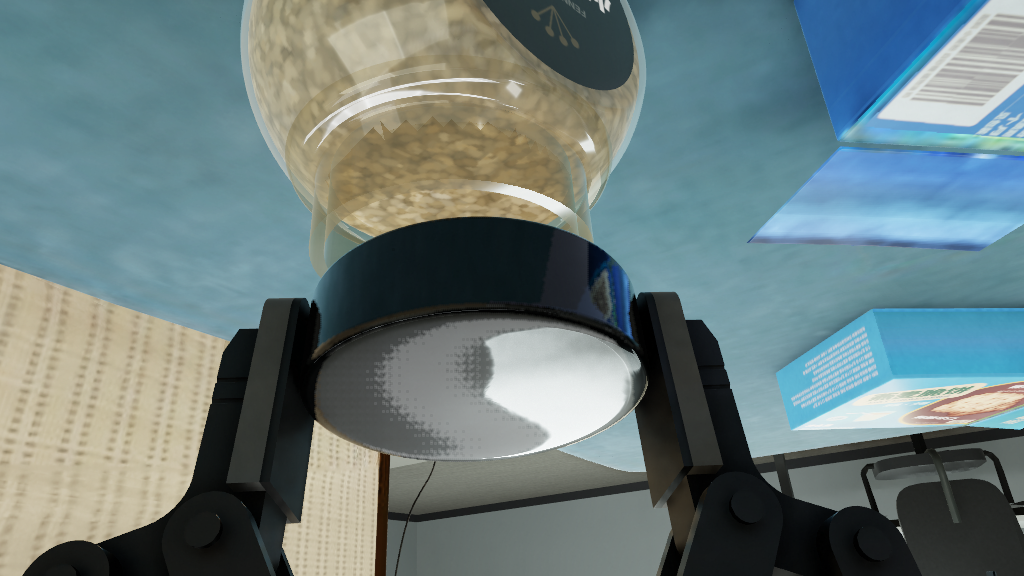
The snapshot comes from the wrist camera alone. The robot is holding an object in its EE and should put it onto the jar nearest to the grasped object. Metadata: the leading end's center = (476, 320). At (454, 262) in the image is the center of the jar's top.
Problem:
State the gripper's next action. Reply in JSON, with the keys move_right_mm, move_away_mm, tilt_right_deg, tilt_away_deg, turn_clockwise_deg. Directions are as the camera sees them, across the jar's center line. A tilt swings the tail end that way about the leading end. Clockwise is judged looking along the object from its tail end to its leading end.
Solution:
{"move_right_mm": -4.3, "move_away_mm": 0.3, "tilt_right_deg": 0, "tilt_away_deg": 9, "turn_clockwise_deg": 0}

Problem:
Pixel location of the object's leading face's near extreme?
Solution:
(476, 213)

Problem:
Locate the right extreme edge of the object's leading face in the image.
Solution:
(632, 317)

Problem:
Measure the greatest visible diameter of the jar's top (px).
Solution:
284

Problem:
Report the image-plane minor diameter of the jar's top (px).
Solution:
138

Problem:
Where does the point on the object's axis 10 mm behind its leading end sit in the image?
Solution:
(477, 362)

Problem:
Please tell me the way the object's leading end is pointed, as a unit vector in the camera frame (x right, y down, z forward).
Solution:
[-0.06, -0.81, 0.58]

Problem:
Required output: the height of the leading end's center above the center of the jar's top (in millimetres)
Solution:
14.2

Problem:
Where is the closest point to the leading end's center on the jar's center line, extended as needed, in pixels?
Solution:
(455, 321)

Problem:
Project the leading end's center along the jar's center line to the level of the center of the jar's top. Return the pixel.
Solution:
(474, 261)

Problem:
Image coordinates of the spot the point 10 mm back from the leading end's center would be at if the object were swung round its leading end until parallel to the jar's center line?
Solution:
(477, 366)

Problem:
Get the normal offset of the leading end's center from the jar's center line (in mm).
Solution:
4.3
